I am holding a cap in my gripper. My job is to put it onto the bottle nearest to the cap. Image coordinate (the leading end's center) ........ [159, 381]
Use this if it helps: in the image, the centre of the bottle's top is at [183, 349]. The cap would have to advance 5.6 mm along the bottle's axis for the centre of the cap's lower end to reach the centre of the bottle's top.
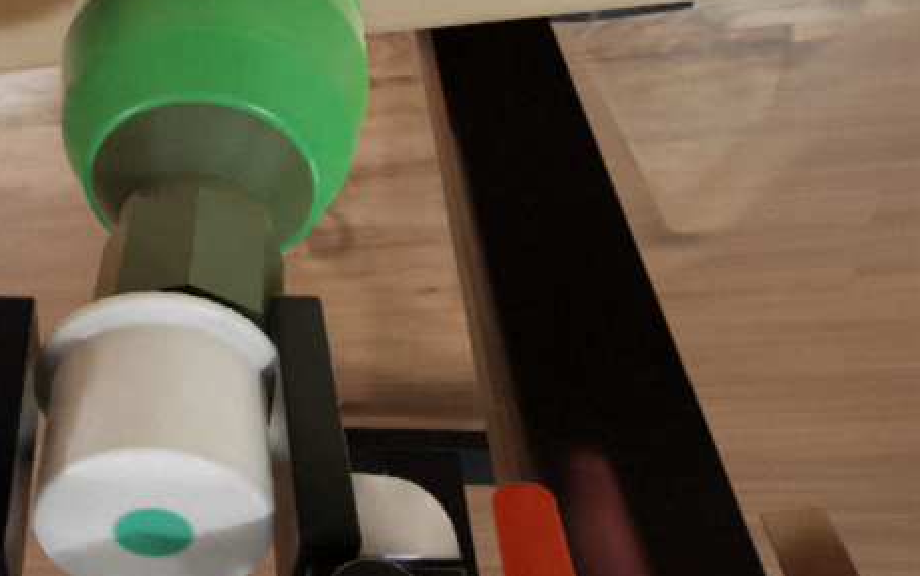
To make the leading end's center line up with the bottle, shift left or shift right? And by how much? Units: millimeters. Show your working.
Leading end at [159, 381], bottle at [183, 349]
Gap along the axis ≈ 5.6 mm
Pushed straight on, it lands at [163, 349]
Its miss has a component of 19.6 px left
Scale that way ≈ 6.78 px/mm
Offset = 19.6 / 6.78 = 2.9 mm
Answer: 2.9 mm right
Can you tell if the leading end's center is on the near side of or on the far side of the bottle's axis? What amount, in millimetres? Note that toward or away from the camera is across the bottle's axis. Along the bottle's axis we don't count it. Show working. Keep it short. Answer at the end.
Leading end at [159, 381], bottle at [183, 349]
Gap along the axis ≈ 5.6 mm
Pushed straight on, it lands at [163, 349]
Its miss has a component of 2.5 px to the far side
Scale that way ≈ 4.18 px/mm
Offset = 2.5 / 4.18 = 0.6 mm
Answer: 0.6 mm to the far side
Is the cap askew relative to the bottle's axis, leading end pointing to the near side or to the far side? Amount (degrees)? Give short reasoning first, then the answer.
Leading end at [159, 381]
20 mm back along its center line: [153, 507]
If it were straight, that would be at [141, 515]
The difference has a component of 8.6 px to the near side
At about 4.02 px/mm, that's 8.6 / 4.02 = 2.1 mm
Its back end leans asin(2.1 / 20) = 6° that way, so its leading end points to the far side
Answer: 6° to the far side
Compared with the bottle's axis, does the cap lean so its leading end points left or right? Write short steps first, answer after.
Leading end at [159, 381]
20 mm back along its center line: [153, 507]
If it were straight, that would be at [141, 515]
The difference has a component of 10.8 px right
At about 7.96 px/mm, that's 10.8 / 7.96 = 1.4 mm
Its back end leans asin(1.4 / 20) = 4° that way, so its leading end points left
Answer: left
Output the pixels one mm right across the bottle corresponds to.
6.8
